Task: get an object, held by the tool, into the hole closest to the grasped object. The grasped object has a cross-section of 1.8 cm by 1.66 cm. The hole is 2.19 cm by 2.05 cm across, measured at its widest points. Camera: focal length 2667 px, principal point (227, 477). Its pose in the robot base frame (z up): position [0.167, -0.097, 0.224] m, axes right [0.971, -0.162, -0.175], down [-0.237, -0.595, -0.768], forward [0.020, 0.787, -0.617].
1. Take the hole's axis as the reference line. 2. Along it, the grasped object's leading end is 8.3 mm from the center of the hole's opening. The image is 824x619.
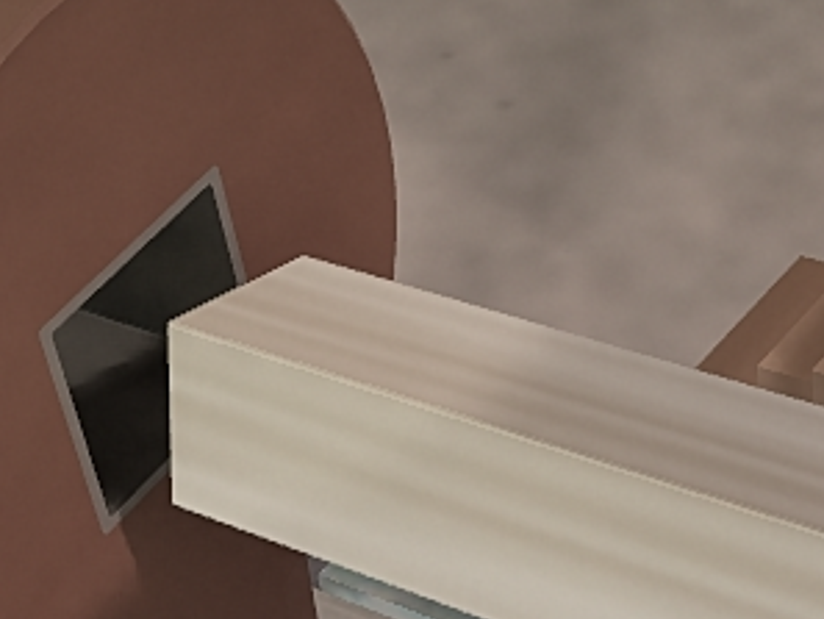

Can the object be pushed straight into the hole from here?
Not yet. Twist the object 18° counterclockwise, as seen from its back end. Then guide it straight in.
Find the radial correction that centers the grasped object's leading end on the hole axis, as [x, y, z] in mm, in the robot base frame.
[0.0, 0.0, 0.3]
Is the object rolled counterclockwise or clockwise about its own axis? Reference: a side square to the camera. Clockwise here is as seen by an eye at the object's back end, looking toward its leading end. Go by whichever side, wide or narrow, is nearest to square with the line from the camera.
counterclockwise
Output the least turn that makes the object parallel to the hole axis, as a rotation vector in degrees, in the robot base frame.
[0, 0, 0]
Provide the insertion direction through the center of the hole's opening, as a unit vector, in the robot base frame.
[-0.68, 0.73, 0.00]
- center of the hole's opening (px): (160, 350)
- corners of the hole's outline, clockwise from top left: (50, 333), (211, 181), (258, 366), (109, 518)
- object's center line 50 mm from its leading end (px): (769, 553)
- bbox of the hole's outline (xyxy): [50, 181, 258, 518]
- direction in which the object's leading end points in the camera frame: [-0.78, -0.28, 0.56]
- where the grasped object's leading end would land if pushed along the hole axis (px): (161, 353)
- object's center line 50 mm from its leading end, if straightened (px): (772, 549)
